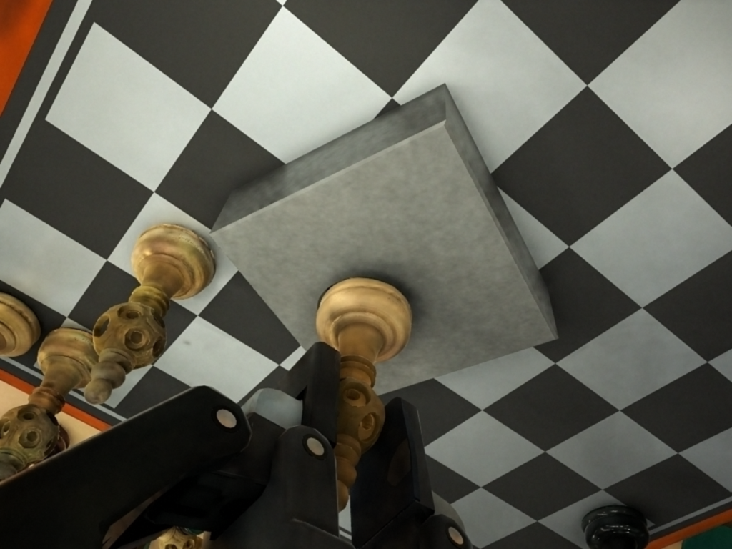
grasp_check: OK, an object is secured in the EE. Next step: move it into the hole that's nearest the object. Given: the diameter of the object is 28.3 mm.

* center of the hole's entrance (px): (364, 315)
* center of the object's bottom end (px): (365, 312)
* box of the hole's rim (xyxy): [317, 277, 412, 349]
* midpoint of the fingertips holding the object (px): (342, 400)
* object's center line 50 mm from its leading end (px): (345, 445)
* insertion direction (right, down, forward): [0.09, -0.60, 0.79]
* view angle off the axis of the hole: 41 degrees
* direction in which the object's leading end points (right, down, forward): [0.10, -0.59, 0.80]
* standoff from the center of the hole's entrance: 8 mm
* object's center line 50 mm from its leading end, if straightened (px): (346, 447)
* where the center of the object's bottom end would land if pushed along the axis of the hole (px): (368, 295)

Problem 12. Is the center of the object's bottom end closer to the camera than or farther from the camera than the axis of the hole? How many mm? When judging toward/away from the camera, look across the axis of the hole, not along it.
closer, 8 mm

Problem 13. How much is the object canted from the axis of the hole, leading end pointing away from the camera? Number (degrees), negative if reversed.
1

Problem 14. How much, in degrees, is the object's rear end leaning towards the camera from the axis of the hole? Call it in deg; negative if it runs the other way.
1

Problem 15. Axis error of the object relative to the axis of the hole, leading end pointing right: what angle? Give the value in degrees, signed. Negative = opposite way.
0

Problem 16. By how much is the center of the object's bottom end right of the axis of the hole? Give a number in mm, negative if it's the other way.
0
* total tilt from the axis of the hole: 1 degree
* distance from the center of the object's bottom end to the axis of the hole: 8 mm
